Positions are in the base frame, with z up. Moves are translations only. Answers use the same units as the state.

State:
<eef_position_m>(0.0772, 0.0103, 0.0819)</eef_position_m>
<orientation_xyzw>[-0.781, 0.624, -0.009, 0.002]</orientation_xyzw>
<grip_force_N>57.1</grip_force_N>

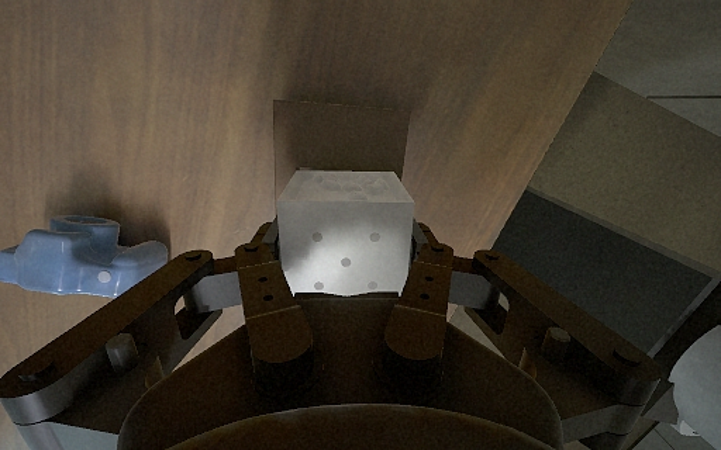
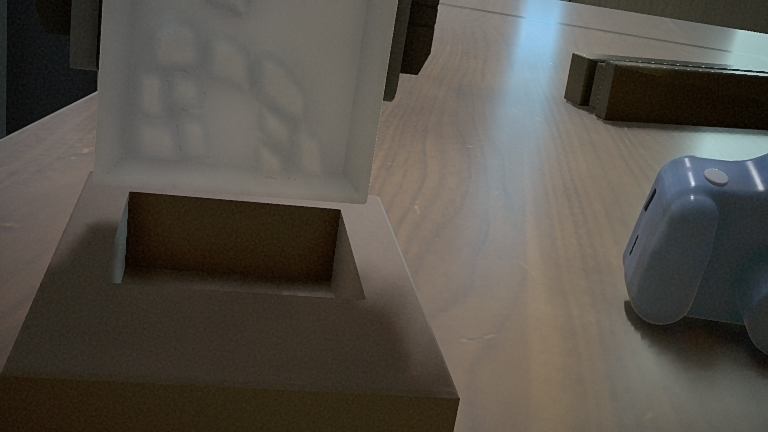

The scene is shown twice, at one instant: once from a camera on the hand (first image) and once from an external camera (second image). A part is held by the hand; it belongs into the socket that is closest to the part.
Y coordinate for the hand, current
0.0103
